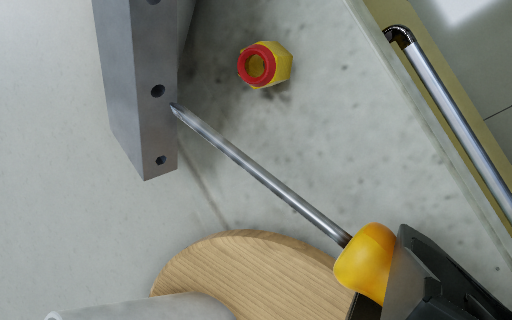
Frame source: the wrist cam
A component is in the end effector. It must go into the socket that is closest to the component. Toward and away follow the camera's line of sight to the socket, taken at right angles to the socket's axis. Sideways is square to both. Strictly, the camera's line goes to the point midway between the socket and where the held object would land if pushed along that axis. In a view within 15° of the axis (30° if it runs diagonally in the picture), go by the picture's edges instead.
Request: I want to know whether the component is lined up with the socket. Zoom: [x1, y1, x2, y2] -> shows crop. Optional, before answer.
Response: [120, 50, 220, 150]
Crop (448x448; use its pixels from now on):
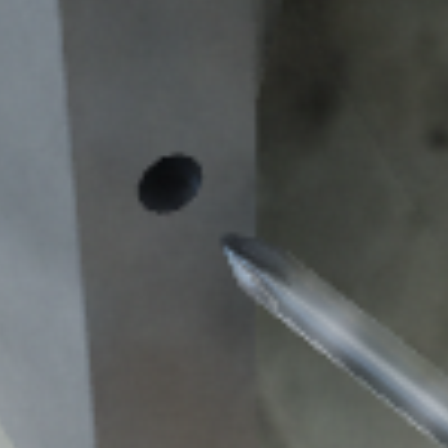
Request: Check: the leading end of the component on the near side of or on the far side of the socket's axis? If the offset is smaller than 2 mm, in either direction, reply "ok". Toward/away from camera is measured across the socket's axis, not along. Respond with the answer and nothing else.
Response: far side
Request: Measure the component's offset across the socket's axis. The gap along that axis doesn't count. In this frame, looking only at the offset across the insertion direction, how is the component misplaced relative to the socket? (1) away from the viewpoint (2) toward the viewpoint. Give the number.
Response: 1
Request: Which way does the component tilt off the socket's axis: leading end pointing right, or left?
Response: left
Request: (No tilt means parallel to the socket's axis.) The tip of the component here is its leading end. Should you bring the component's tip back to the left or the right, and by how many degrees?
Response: The right, 11°
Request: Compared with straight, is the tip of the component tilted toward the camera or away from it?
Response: The tip is tilted 8° toward the camera.
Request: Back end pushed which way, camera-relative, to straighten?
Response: Toward the camera.
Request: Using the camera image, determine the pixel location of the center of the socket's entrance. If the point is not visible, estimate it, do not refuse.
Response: (170, 184)
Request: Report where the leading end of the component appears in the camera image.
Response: (223, 238)
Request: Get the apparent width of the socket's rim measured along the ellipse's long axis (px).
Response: 70
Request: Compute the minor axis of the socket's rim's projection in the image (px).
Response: 52
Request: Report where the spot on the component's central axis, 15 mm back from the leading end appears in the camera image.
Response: (321, 315)
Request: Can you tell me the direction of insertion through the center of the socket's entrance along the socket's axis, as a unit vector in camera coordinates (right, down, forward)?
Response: [-0.56, -0.63, 0.54]
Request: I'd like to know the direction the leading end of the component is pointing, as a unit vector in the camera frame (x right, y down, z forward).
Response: [-0.73, -0.56, 0.39]
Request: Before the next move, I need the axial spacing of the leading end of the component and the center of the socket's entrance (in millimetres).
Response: 3
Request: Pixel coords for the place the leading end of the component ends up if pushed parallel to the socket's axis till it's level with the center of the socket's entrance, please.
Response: (211, 223)
